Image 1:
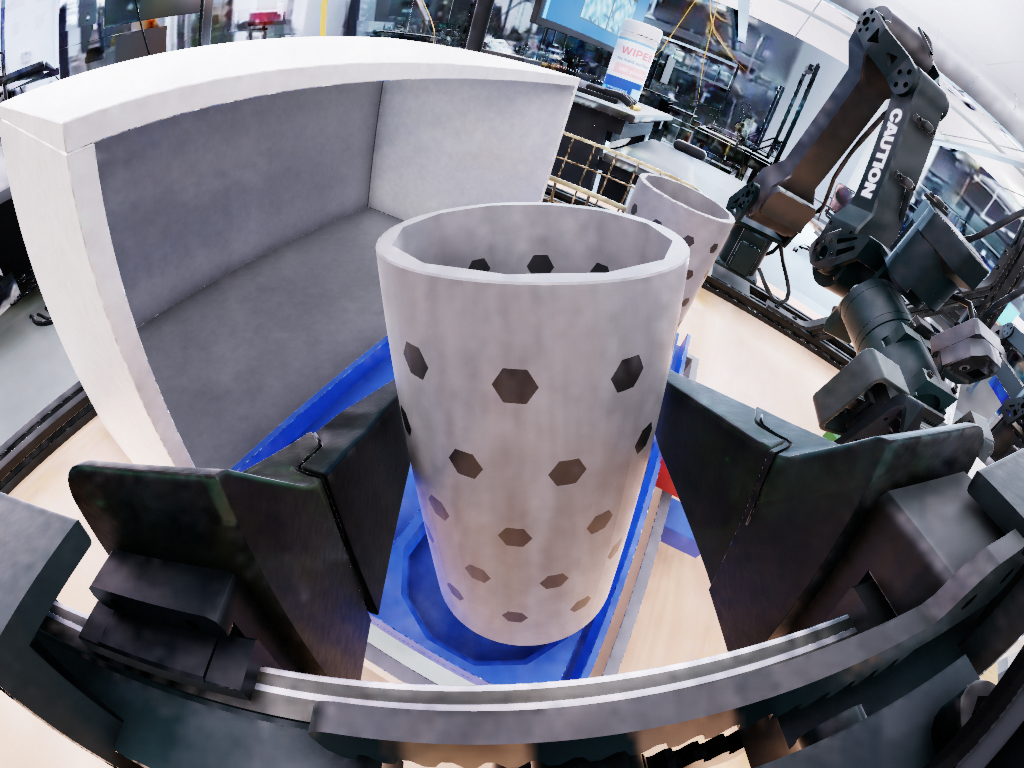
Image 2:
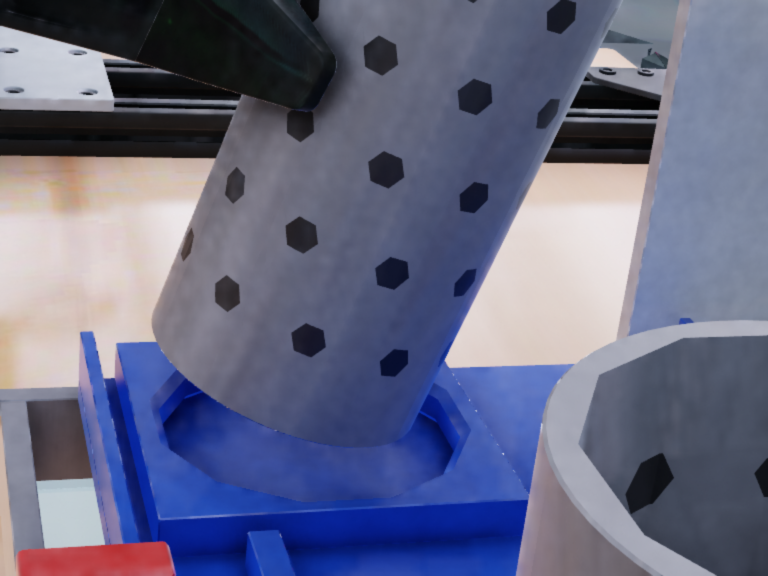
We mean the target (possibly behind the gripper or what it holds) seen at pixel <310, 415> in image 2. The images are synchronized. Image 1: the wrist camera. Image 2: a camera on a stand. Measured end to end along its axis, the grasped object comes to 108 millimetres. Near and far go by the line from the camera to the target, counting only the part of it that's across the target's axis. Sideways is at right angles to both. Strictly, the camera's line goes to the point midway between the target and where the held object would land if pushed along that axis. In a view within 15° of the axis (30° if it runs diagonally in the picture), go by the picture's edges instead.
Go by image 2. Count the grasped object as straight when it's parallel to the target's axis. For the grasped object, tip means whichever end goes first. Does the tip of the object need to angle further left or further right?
Further right

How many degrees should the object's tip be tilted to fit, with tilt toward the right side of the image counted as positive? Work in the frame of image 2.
17.3°

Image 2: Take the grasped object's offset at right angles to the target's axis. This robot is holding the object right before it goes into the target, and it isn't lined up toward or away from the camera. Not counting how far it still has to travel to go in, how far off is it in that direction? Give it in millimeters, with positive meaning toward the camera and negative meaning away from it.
+3.8 mm

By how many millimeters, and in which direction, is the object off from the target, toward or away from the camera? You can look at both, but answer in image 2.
3.8 mm toward the camera

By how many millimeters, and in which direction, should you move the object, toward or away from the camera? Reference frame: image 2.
3.8 mm away from the camera

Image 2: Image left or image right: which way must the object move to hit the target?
Image right

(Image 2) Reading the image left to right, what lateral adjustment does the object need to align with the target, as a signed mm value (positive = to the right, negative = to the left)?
+6.3 mm
